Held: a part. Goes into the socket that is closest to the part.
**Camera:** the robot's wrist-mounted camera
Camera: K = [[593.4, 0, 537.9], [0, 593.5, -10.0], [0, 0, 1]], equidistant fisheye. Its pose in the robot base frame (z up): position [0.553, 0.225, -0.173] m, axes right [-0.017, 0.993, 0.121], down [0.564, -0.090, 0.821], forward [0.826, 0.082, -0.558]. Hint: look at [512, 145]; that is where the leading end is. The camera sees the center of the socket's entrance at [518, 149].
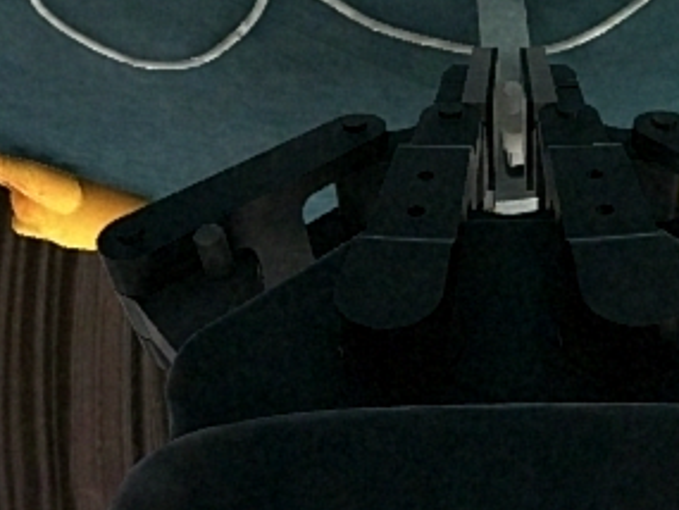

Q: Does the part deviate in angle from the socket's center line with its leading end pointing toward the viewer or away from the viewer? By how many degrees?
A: 2° toward
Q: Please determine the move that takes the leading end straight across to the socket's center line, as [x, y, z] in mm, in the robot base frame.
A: [0.0, 1.5, 0.2]
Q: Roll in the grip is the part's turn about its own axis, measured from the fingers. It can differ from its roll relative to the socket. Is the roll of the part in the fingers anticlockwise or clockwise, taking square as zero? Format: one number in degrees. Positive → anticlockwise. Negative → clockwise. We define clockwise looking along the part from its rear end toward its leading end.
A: 13
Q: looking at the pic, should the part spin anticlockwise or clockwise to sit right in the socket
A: clockwise
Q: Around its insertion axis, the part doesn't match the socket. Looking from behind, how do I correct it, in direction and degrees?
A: Clockwise by 8°
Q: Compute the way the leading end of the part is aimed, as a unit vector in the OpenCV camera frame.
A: [-0.04, 0.59, 0.81]
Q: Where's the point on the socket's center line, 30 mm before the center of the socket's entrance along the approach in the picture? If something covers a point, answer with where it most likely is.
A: [516, 110]
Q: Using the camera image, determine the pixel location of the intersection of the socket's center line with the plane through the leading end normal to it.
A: [517, 145]
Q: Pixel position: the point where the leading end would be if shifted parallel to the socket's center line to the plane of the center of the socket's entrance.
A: [512, 149]
